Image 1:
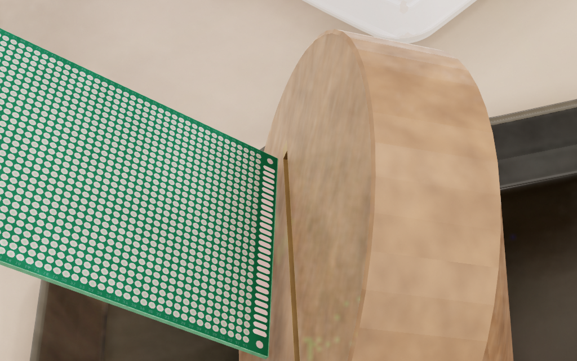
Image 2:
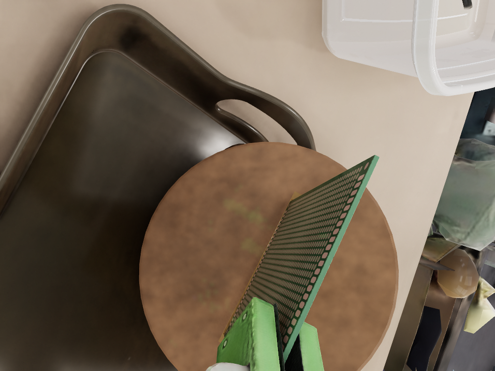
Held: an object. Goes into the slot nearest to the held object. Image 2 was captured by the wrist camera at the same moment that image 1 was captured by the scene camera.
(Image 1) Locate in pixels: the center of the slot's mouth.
(290, 251)

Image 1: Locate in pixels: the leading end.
(272, 249)

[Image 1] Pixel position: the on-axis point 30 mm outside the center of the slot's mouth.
(200, 239)

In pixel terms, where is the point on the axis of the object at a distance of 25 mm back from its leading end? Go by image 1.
(205, 221)

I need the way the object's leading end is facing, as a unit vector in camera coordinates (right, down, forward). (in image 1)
[0.84, 0.38, 0.39]

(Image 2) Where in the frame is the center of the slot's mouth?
(261, 267)

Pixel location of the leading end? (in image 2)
(259, 267)

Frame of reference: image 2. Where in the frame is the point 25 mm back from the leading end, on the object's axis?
(266, 268)

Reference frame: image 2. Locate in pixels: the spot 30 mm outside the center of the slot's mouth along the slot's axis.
(251, 265)

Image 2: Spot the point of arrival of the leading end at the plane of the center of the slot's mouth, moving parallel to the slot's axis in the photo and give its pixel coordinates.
(261, 267)

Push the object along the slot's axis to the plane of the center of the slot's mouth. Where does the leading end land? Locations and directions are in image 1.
(290, 251)

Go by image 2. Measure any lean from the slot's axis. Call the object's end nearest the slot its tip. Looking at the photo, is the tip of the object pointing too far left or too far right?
It's pointing too far left.

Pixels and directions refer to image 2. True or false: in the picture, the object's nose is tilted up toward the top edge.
True

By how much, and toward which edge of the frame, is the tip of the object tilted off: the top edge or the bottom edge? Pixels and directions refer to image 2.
3° toward the top edge

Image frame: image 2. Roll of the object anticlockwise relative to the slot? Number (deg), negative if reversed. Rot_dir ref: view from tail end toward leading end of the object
1

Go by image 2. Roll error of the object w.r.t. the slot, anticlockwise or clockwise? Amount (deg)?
Anticlockwise, 1°

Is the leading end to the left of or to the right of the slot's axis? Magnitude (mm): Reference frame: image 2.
0 mm

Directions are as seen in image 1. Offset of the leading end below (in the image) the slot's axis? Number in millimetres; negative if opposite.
0
